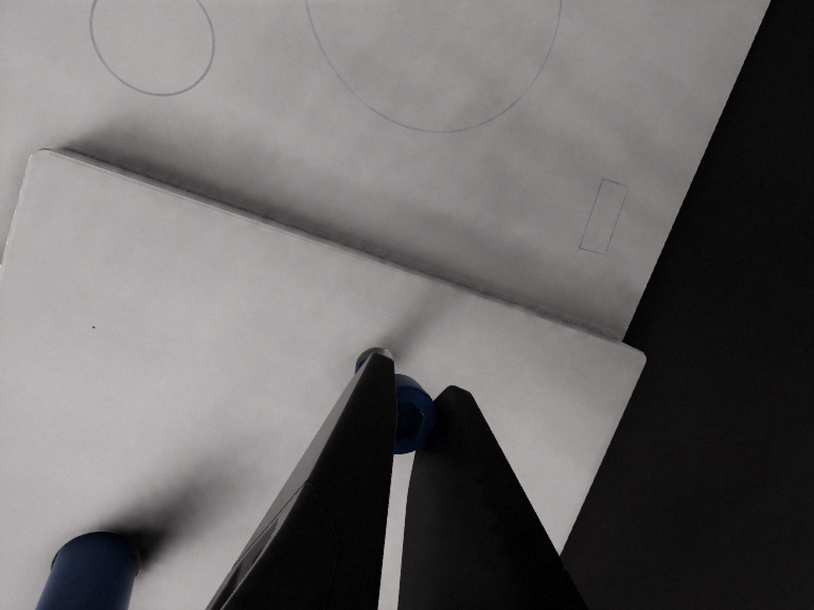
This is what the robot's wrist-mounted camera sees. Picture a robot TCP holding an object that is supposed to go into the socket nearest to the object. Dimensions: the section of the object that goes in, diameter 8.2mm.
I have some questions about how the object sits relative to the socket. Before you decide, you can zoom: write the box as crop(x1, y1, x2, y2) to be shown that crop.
crop(290, 300, 430, 440)
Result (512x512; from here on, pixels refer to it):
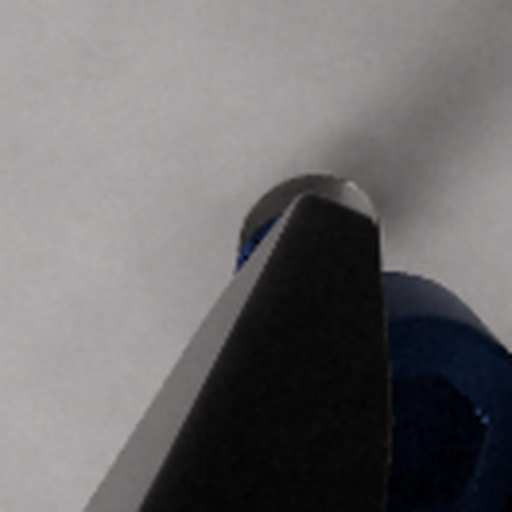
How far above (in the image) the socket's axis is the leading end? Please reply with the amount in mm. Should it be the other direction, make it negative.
-0.5
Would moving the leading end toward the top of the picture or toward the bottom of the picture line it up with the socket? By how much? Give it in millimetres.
Up, 0.5 mm
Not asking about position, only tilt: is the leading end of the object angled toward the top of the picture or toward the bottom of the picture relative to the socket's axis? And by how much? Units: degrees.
Down, 5°
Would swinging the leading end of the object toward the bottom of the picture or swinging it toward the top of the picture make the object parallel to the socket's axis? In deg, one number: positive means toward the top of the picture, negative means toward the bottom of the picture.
5
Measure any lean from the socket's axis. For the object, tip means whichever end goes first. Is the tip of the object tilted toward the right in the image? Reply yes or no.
yes
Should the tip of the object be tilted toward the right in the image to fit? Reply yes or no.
no
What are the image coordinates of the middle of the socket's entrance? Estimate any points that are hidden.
[310, 244]
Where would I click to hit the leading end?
[297, 272]
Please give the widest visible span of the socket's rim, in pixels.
145 px
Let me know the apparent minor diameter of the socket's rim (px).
128 px
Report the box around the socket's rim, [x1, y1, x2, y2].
[240, 176, 378, 311]
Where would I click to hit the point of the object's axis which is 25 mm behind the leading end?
[397, 415]
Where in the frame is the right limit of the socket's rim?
[379, 236]
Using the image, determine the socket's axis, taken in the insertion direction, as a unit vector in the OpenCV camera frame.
[-0.31, -0.25, 0.92]
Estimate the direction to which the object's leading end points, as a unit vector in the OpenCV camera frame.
[-0.26, -0.16, 0.95]
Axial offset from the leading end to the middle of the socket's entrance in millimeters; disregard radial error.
3.1 mm
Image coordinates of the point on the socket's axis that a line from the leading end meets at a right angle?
[323, 262]
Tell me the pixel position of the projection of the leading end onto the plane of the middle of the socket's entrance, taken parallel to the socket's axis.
[284, 254]
